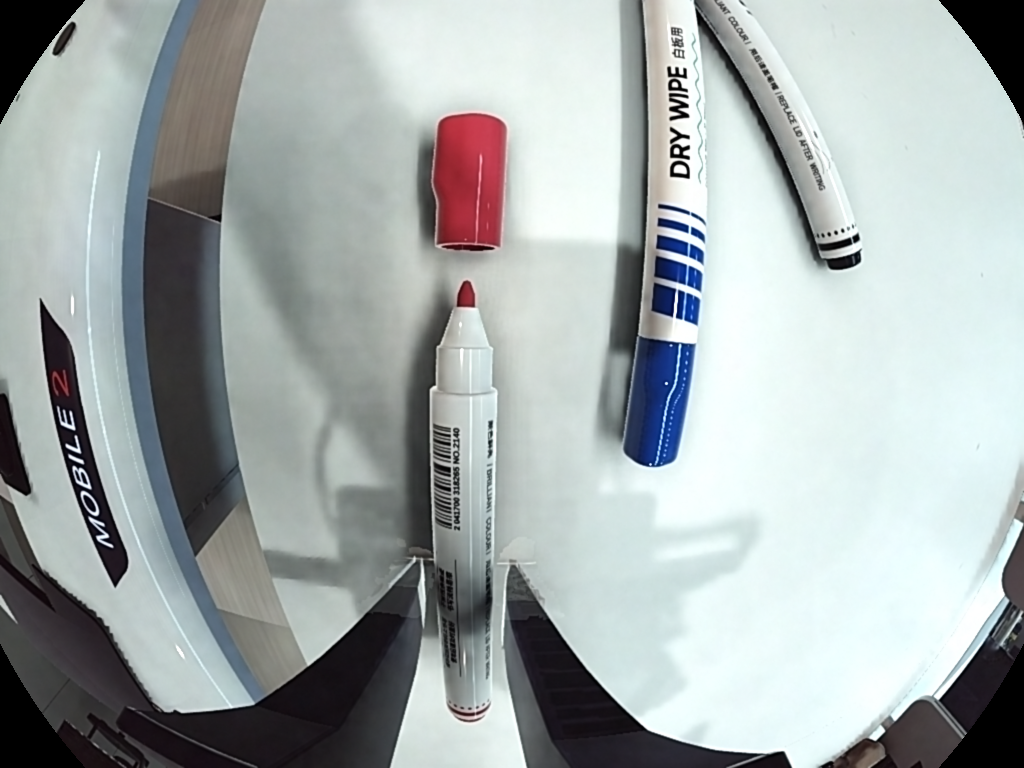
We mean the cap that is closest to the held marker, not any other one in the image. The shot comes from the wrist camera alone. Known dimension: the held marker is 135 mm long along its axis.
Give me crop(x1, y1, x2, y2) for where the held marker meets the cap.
crop(350, 200, 580, 430)
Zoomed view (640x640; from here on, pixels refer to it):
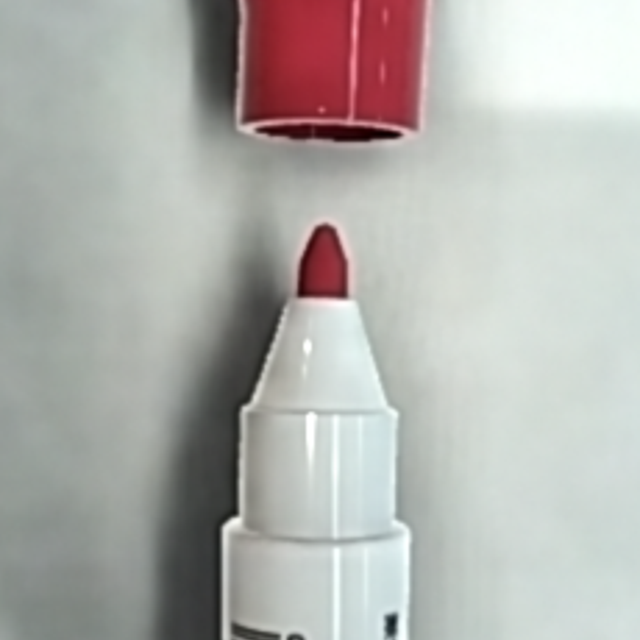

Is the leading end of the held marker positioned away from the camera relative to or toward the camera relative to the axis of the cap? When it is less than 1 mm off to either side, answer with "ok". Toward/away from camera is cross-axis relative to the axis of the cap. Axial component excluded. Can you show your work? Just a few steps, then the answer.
Leading end at (325, 223), cap at (328, 132)
Gap along the axis ≈ 7.7 mm
Pushed straight in, it lands at (330, 125)
Its miss has a component of 7.1 px toward the camera
Scale that way ≈ 1.49 px/mm
Offset = 7.1 / 1.49 = 4.8 mm
Final answer: toward

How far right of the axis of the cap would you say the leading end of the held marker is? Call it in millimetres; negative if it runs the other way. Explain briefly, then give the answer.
Leading end at (325, 223), cap at (328, 132)
Gap along the axis ≈ 7.7 mm
Pushed straight in, it lands at (330, 125)
Its miss has a component of 0.8 px right
Scale that way ≈ 12.65 px/mm
Offset = 0.8 / 12.65 = 0.1 mm
Final answer: 0.1

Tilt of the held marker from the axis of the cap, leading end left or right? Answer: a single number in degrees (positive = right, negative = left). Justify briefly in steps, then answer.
Leading end at (325, 223)
20 mm back along its center line: (317, 480)
If it were straight, that would be at (316, 477)
The difference has a component of 0.6 px right
At about 12.69 px/mm, that's 0.6 / 12.69 = 0.0 mm
Its back end leans asin(0.0 / 20) = 0° that way
Final answer: 0

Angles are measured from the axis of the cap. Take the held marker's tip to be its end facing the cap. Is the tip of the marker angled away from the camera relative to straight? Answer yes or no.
yes

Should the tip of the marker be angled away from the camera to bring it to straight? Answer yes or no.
no
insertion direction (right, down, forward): [0.05, -0.97, -0.22]
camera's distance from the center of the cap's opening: 9.1 cm
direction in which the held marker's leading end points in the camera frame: [0.04, -0.99, -0.15]
